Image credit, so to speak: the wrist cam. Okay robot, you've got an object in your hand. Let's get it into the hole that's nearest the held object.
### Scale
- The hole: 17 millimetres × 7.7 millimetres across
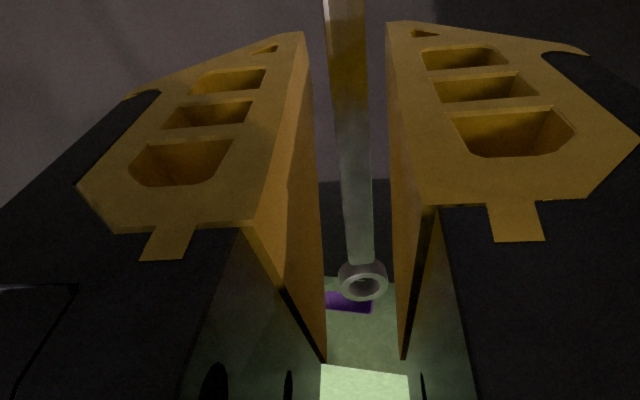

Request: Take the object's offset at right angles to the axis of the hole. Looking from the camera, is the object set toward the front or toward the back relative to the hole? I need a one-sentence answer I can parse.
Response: It is set toward the front.

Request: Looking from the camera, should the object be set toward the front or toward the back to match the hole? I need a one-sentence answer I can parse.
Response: It should be set toward the back.

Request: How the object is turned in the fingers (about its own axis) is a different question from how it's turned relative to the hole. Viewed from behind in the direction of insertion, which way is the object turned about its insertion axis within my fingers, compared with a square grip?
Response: Anticlockwise

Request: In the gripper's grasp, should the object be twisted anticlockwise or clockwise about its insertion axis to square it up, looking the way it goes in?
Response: Clockwise

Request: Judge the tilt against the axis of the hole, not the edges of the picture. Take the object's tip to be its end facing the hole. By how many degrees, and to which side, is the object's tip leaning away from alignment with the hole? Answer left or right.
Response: 2 degrees, right

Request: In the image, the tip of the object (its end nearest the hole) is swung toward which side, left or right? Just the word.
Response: right

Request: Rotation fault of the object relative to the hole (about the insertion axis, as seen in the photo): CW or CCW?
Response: CCW

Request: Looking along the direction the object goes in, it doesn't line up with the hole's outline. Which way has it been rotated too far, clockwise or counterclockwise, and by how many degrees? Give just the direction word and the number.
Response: counterclockwise 14

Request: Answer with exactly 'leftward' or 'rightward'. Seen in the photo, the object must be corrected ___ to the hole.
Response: leftward

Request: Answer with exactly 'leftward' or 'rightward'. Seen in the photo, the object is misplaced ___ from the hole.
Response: rightward

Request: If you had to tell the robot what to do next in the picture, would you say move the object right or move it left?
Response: I'd say move it left.
